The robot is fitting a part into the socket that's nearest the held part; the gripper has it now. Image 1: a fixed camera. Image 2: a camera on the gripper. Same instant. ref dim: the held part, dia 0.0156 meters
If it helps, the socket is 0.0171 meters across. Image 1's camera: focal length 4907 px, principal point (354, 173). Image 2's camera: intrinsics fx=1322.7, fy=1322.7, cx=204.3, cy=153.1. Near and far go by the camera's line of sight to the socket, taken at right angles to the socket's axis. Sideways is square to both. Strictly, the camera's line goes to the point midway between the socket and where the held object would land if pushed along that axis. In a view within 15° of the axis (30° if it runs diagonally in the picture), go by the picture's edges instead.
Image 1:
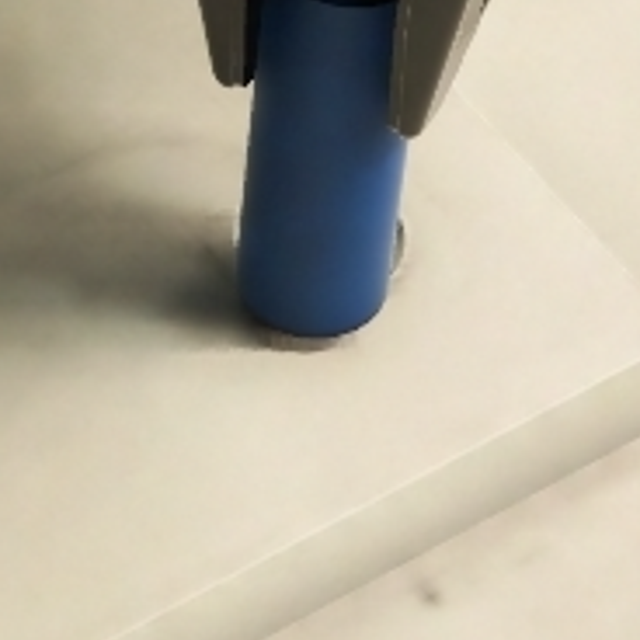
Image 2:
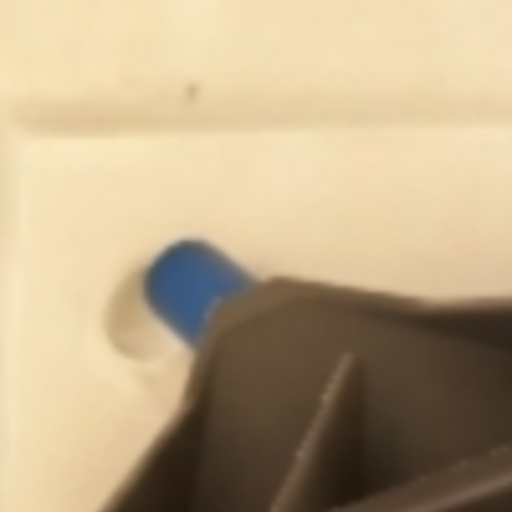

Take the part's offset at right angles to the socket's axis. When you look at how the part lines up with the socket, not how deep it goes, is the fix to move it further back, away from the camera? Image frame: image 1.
Yes
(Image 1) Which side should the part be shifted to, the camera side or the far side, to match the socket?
The far side, 8 mm.
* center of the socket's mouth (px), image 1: (319, 235)
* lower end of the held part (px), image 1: (311, 282)
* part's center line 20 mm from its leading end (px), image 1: (327, 150)
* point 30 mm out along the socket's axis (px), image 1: (335, 35)
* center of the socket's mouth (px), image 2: (153, 313)
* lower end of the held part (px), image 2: (187, 282)
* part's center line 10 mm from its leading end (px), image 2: (210, 302)
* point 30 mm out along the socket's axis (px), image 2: (229, 383)
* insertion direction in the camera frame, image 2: [-0.41, -0.24, 0.88]
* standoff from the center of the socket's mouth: 2 mm
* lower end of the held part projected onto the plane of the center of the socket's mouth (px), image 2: (183, 279)
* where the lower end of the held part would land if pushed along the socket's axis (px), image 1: (310, 292)
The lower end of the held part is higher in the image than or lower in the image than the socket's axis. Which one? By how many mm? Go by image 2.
8 mm higher
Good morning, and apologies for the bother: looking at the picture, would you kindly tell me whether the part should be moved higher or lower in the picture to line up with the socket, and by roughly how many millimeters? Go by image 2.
Lower, by 8 mm
